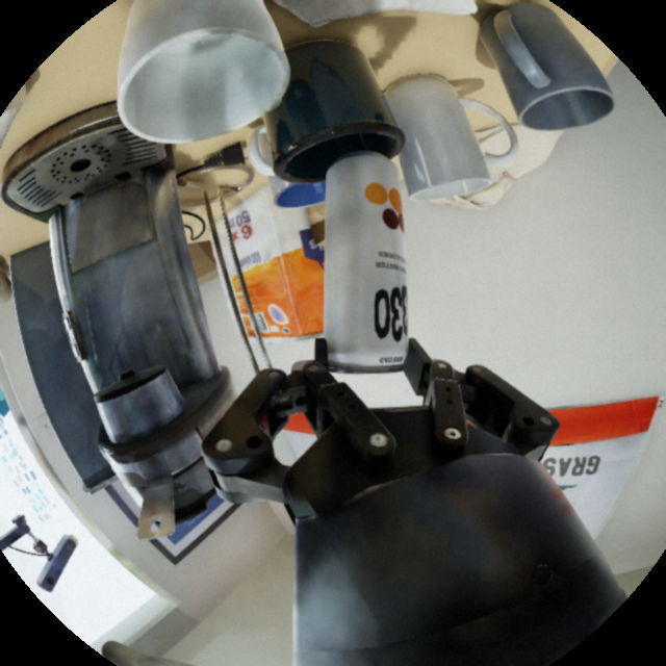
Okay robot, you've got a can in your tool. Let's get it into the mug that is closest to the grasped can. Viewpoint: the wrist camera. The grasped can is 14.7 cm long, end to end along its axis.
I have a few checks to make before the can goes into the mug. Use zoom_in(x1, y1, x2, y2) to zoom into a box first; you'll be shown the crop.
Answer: zoom_in(120, 80, 500, 460)
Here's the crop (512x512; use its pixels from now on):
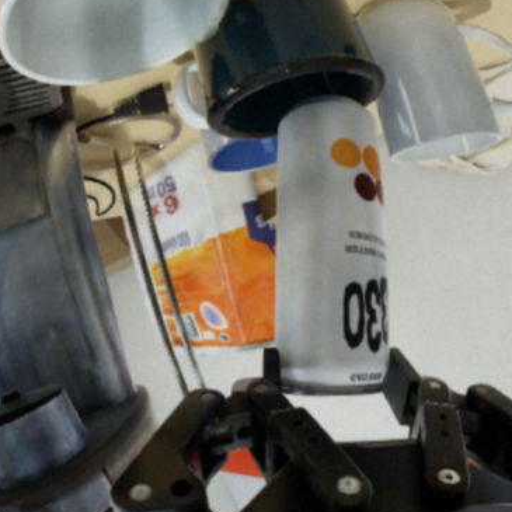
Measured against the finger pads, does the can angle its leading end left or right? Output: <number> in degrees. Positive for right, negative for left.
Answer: -1
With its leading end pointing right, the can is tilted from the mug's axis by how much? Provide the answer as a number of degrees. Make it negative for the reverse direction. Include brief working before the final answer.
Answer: Leading end at [327, 119]
50 mm back along its center line: [331, 196]
If it were straight, that would be at [350, 202]
The difference has a component of 17.4 px left
At about 1.88 px/mm, that's 17.4 / 1.88 = 9.3 mm
Its rear end leans asin(9.3 / 50) = 11° that way, so its leading end points right
Answer: 11
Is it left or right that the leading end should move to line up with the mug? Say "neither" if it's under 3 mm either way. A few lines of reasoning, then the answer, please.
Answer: Leading end at [327, 119], mug at [297, 107]
Gap along the axis ≈ 12.3 mm
Pushed straight in, it lands at [321, 100]
Its miss has a component of 24.2 px right
Scale that way ≈ 1.76 px/mm
Offset = 24.2 / 1.76 = 13.8 mm
Answer: Left
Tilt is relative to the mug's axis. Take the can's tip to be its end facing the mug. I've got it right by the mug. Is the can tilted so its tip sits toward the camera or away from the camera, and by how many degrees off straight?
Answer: Tip away from the camera, 20°
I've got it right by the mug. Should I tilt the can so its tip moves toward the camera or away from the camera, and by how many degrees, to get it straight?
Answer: Tip toward the camera, 20°
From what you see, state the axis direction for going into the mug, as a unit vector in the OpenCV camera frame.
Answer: [-0.26, -0.94, -0.24]
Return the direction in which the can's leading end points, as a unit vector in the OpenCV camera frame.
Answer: [-0.01, -1.00, 0.06]
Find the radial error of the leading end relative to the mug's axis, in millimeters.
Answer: 13.7 mm
